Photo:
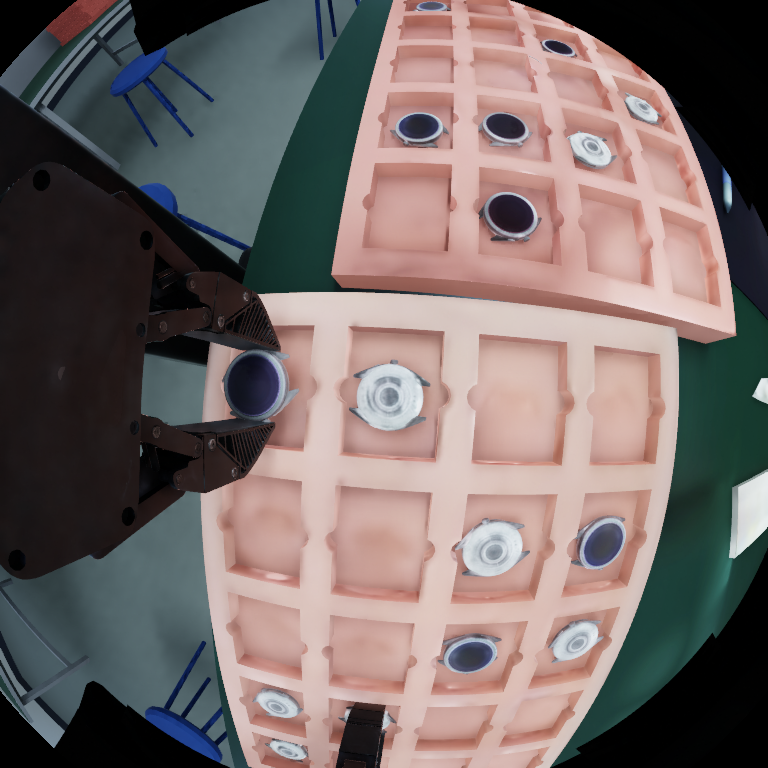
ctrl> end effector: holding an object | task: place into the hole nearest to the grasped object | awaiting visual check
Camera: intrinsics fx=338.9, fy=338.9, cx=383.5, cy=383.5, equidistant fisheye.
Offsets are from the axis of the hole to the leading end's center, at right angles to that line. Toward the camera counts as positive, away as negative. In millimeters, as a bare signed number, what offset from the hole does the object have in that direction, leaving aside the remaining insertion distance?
3.1
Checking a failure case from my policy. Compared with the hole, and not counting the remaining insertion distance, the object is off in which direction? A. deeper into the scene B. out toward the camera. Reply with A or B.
B
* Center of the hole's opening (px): (265, 386)
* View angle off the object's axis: 27°
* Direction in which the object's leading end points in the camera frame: [0.10, 0.04, 0.99]
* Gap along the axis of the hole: 14.3 mm
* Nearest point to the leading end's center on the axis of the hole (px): (255, 385)
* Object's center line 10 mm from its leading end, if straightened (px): (252, 384)
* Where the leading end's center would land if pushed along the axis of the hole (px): (270, 386)
